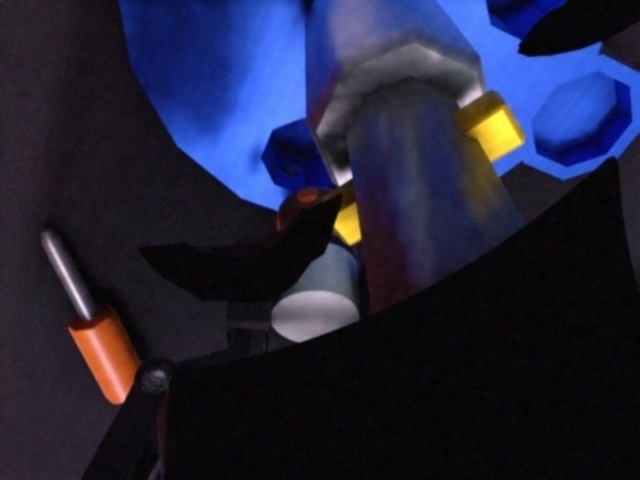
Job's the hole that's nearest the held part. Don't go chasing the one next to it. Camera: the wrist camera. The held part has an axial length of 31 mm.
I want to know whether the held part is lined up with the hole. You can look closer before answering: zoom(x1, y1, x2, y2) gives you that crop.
zoom(140, 30, 450, 340)
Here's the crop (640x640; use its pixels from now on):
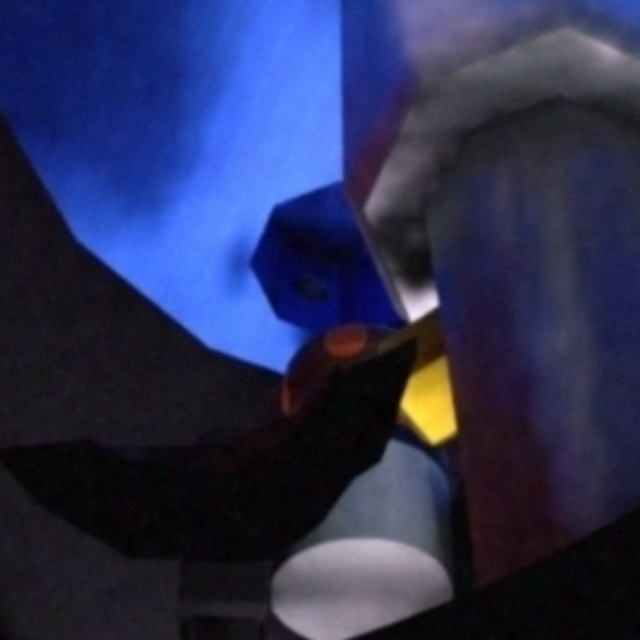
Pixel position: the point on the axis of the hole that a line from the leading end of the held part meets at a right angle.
(339, 287)
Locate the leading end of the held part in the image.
(363, 376)
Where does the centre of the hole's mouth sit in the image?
(339, 263)
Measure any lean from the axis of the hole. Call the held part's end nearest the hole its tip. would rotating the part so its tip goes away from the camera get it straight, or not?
yes
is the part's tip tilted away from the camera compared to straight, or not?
no
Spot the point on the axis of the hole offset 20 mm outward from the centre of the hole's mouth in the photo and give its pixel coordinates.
(339, 358)
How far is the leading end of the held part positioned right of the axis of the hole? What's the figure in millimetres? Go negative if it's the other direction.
2.4
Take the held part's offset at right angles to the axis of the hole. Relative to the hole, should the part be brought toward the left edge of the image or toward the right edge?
It should be brought toward the left edge.
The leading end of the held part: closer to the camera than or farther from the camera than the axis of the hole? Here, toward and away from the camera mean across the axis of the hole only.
farther
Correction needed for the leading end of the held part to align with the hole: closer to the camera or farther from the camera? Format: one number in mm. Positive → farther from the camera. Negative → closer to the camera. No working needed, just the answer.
-11.5
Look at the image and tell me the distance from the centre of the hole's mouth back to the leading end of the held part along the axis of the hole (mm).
5.5 mm
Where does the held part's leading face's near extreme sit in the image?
(361, 316)
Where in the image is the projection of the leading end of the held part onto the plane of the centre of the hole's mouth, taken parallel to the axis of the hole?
(362, 350)
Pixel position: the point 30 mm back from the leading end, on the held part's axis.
(361, 589)
